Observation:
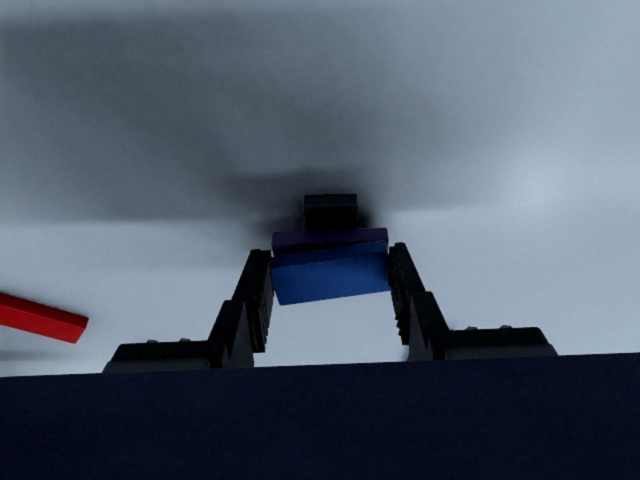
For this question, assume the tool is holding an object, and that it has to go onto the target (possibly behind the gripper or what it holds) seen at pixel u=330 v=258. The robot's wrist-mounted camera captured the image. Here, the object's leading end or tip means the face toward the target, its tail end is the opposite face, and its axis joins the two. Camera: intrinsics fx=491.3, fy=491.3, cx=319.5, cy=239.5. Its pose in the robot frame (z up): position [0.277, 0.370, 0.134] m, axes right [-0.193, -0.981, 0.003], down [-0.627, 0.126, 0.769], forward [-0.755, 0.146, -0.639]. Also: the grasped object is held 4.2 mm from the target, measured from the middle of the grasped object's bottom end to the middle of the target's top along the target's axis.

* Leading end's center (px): [330, 268]
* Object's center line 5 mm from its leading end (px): [330, 277]
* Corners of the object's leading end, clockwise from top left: [268, 256], [385, 238], [390, 279], [280, 294]
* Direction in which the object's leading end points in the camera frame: [0.00, -0.61, 0.79]
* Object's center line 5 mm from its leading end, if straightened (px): [330, 279]
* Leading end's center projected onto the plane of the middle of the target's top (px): [330, 259]
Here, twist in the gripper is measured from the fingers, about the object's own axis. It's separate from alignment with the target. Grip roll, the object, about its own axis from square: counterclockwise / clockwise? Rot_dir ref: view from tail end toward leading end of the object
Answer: Counterclockwise
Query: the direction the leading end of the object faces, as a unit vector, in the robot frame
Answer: [-0.22, 0.04, -0.98]
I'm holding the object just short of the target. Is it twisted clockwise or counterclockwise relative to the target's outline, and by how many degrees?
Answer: Counterclockwise, 8 degrees.
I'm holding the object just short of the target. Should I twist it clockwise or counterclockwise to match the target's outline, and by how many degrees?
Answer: Clockwise, 8 degrees.
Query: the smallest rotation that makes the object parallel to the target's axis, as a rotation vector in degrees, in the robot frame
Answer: [-2, -12, 0]
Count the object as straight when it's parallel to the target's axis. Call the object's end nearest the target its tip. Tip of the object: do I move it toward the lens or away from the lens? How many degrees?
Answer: Toward the lens, 13°
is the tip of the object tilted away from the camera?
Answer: yes
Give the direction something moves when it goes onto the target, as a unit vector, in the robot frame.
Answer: [0.00, 0.00, -1.00]
